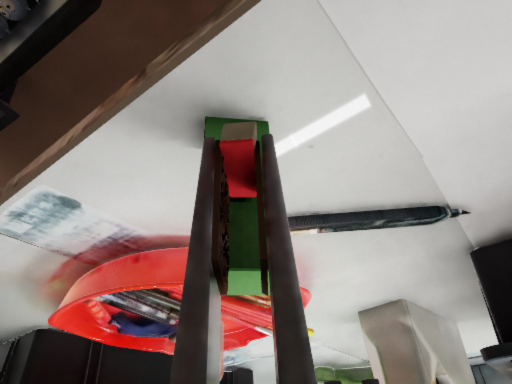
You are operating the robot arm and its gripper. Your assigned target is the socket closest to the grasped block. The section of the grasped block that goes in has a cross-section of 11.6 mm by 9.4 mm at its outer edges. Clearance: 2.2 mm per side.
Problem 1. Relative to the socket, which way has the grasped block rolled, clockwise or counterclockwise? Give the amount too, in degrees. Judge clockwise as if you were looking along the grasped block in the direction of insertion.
Clockwise, 9°

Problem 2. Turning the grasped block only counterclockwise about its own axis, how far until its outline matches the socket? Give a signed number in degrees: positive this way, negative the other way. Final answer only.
9

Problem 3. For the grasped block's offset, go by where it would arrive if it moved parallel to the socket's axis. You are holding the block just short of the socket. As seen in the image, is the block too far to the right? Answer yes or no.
Yes

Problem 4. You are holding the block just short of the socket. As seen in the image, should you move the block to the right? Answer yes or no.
No

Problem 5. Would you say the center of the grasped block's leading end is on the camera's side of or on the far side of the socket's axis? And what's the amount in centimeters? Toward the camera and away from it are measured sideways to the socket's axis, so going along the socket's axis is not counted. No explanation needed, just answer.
Camera's side, 0.70 cm

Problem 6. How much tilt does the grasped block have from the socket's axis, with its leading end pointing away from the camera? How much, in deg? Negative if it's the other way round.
3

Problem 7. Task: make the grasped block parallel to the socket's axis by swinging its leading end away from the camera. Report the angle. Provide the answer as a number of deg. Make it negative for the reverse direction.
-3

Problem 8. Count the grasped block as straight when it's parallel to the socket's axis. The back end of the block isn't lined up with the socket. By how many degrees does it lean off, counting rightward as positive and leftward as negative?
-11°

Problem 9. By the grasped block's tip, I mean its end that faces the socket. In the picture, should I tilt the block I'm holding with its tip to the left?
Yes

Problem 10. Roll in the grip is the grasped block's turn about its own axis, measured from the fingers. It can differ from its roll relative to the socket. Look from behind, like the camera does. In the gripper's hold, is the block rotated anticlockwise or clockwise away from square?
It's rotated clockwise by 8 degrees.

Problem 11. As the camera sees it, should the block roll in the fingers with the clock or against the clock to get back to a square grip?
against the clock

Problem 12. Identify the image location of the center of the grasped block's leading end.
(244, 188)

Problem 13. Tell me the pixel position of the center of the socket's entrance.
(233, 189)

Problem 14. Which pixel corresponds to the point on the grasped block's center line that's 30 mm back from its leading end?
(237, 138)

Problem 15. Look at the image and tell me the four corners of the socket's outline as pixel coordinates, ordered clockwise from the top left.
(215, 176), (250, 178), (251, 202), (215, 201)

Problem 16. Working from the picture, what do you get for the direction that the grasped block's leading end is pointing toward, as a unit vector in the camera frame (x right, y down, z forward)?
[0.05, 0.57, 0.82]

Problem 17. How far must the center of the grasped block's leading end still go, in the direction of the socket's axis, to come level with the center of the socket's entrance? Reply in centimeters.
1.09 cm

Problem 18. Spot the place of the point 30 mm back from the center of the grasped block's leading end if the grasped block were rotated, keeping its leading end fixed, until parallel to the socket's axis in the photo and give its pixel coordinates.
(255, 137)

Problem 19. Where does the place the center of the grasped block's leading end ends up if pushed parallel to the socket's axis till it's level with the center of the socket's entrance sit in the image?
(241, 203)
